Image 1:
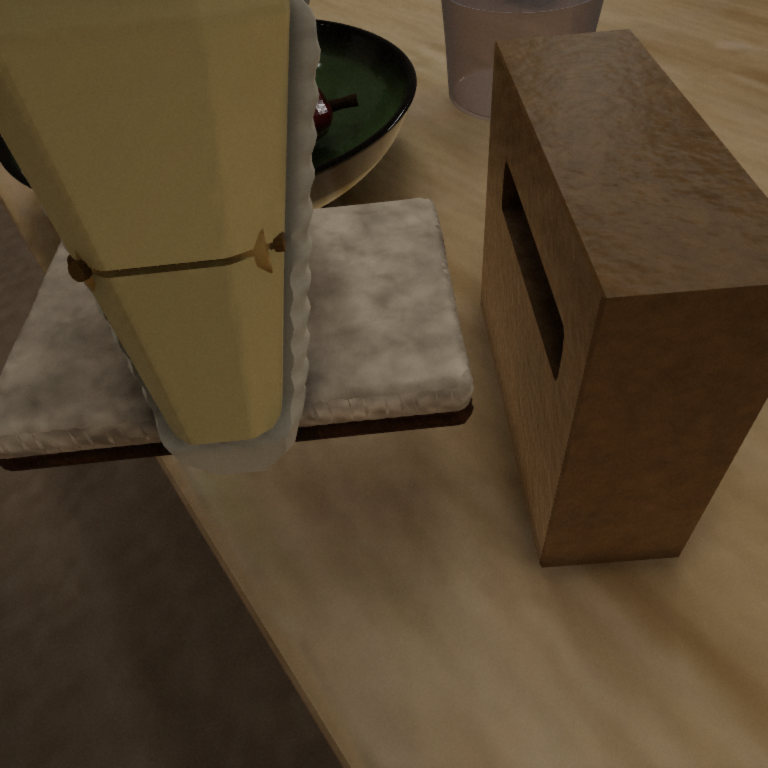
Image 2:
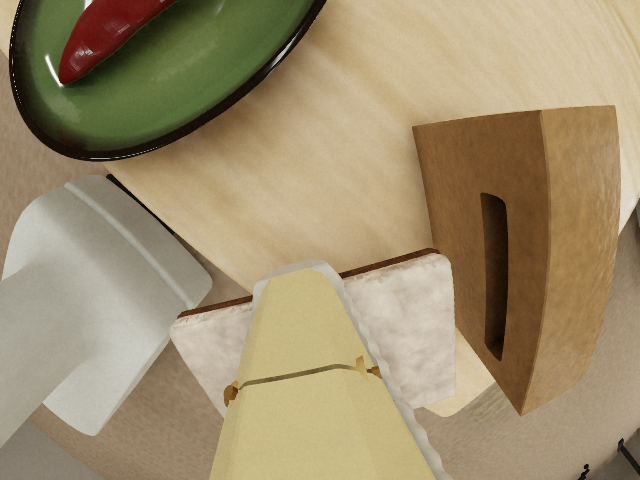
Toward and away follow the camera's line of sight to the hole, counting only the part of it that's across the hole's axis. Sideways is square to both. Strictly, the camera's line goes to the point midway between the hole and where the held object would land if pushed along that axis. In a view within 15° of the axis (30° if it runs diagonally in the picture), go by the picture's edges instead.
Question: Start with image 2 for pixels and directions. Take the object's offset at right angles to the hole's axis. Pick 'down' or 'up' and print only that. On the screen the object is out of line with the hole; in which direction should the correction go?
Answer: up
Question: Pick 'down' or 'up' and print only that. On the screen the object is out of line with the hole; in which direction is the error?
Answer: down
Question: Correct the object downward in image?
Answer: No
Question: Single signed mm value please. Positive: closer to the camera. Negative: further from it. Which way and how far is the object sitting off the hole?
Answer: -7.9
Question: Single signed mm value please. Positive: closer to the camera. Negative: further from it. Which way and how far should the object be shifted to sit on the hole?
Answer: 7.9
